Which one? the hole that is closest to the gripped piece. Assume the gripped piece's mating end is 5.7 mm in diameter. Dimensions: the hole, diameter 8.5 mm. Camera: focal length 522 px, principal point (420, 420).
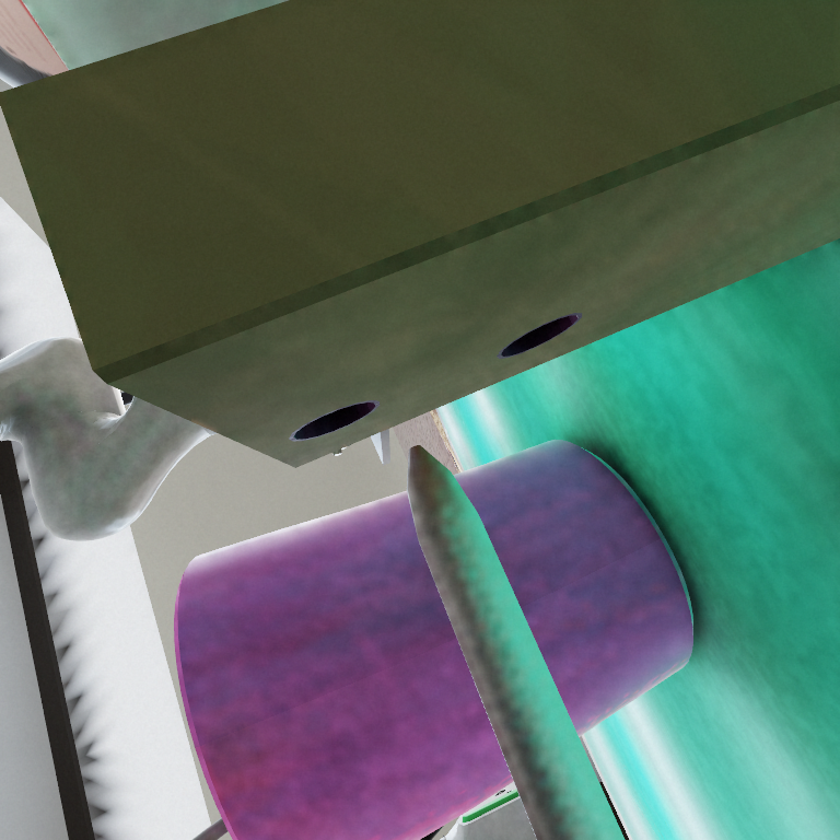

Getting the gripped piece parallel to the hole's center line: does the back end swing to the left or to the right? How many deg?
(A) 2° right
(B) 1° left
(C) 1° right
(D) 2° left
A
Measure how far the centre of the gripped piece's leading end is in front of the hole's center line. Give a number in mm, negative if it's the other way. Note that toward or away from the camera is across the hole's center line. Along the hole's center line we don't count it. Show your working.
Leading end at (414, 448), hole at (335, 421)
Gap along the axis ≈ 5.9 mm
Pushed straight in, it lands at (390, 391)
Its miss has a component of 6.4 px toward the viewer
Scale that way ≈ 2.17 px/mm
Offset = 6.4 / 2.17 = 2.9 mm
Answer: +2.9
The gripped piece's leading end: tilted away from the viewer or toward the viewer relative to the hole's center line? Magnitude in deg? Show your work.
If it were straight, the gripped piece would be seen about 84° from end-on
It's seen about 71° from end-on
Its back end leans 84 - 71 = 13° toward the viewer, so its leading end points away from the viewer
Answer: 13° away
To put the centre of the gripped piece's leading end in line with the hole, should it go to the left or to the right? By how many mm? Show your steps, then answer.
Leading end at (414, 448), hole at (335, 421)
Gap along the axis ≈ 5.9 mm
Pushed straight in, it lands at (390, 391)
Its miss has a component of 61.8 px to the right
Scale that way ≈ 10.36 px/mm
Offset = 61.8 / 10.36 = 6.0 mm
Answer: 6.0 mm left
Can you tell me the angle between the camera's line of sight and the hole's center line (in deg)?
78
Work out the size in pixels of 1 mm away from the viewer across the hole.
2.1
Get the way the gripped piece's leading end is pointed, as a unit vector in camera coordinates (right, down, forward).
[-0.37, -0.86, 0.36]
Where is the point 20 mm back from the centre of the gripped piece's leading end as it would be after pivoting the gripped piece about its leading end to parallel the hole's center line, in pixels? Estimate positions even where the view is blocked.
(505, 656)
